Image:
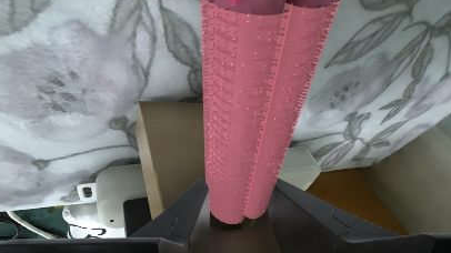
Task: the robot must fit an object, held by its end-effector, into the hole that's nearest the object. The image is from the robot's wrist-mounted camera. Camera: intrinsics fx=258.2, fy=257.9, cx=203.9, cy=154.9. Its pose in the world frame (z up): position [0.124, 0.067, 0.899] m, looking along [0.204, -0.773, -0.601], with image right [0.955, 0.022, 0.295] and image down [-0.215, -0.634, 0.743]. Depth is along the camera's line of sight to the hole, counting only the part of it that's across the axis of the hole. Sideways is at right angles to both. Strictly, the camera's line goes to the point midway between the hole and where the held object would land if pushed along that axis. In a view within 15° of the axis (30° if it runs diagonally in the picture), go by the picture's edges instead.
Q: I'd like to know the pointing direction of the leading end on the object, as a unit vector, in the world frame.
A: [0.04, -1.00, 0.01]
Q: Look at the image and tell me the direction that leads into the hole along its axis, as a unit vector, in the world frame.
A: [-0.25, -0.97, 0.00]
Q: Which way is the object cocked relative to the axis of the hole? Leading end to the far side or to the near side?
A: Far side
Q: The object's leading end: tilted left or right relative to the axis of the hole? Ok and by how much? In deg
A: Right, 12°
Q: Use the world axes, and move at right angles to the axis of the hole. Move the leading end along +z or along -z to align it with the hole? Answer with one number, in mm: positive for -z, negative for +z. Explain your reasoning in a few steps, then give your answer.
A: Move right ≈ -1.7 mm, along [0.65, -0.17, 0.74]
Move to the far side ≈ -0.6 mm, along [0.72, -0.19, -0.67]
z: -1.7 × 0.74 + -0.6 × -0.67 = -0.9 mm
So: 0.9
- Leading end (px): (236, 197)
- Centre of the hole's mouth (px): (228, 203)
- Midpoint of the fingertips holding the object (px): (232, 189)
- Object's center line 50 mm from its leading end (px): (249, 113)
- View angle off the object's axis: 30°
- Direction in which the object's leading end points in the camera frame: [0.02, 0.63, 0.78]
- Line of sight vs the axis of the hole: 39°
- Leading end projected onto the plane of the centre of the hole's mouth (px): (232, 205)
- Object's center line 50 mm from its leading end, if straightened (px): (292, 109)
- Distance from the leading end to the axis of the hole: 1.8 mm
